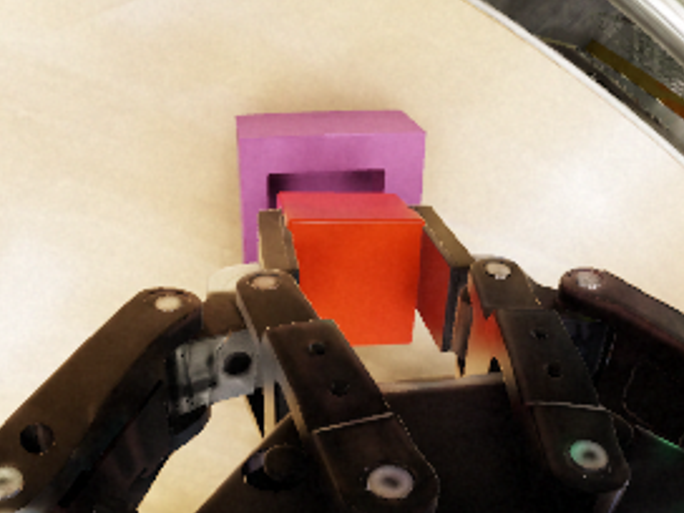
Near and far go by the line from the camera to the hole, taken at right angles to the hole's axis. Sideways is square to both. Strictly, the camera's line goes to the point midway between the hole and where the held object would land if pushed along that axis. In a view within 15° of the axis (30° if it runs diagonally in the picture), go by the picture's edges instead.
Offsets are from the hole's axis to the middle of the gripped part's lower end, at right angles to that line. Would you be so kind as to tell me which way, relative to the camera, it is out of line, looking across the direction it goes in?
Away from the camera
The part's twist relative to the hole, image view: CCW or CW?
CW
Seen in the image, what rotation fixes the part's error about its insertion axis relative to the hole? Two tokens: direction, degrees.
anticlockwise 3
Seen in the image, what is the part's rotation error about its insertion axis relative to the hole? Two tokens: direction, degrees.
clockwise 3
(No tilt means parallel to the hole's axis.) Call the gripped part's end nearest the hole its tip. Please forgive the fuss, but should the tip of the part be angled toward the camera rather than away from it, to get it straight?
Yes
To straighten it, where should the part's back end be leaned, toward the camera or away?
It should be leaned away from the camera.
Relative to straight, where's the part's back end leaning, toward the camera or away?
It's leaning toward the camera.
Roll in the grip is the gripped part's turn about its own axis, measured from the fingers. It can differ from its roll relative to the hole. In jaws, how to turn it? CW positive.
-2°
